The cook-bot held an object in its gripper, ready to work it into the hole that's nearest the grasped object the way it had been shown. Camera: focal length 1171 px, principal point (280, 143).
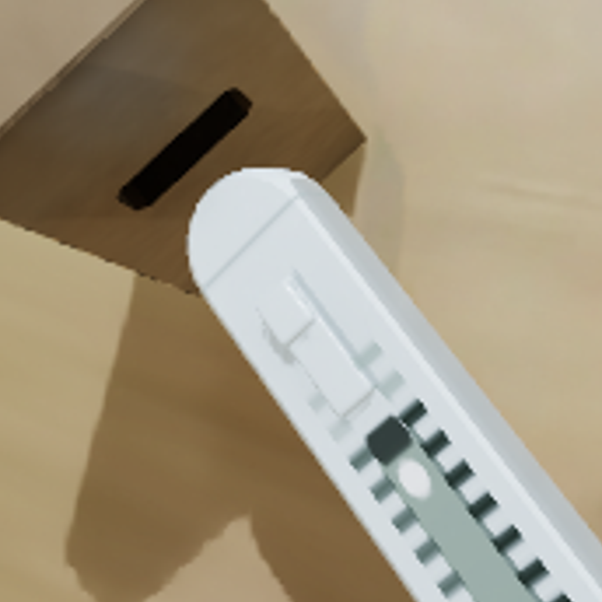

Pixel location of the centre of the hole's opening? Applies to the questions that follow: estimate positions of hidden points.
(186, 151)
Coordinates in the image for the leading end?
(223, 187)
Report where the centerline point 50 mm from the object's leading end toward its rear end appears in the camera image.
(427, 465)
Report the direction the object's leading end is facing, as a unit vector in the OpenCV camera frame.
[-0.57, -0.73, 0.37]
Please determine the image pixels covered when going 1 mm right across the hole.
6.4
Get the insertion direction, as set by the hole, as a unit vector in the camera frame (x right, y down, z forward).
[-0.63, -0.69, 0.35]
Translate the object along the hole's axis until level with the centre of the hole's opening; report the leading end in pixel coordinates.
(180, 138)
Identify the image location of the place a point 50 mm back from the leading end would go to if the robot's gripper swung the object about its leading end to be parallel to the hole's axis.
(451, 446)
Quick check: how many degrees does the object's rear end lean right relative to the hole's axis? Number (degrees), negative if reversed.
-5
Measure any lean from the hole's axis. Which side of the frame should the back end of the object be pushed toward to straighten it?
Right
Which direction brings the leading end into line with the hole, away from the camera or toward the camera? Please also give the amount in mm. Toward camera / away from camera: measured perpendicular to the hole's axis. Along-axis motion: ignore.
away, 4.9 mm
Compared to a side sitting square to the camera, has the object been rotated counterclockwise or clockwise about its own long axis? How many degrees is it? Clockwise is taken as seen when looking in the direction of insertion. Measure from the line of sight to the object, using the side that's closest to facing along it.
counterclockwise, 24°
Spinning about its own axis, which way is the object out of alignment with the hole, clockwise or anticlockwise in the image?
It's out anticlockwise.
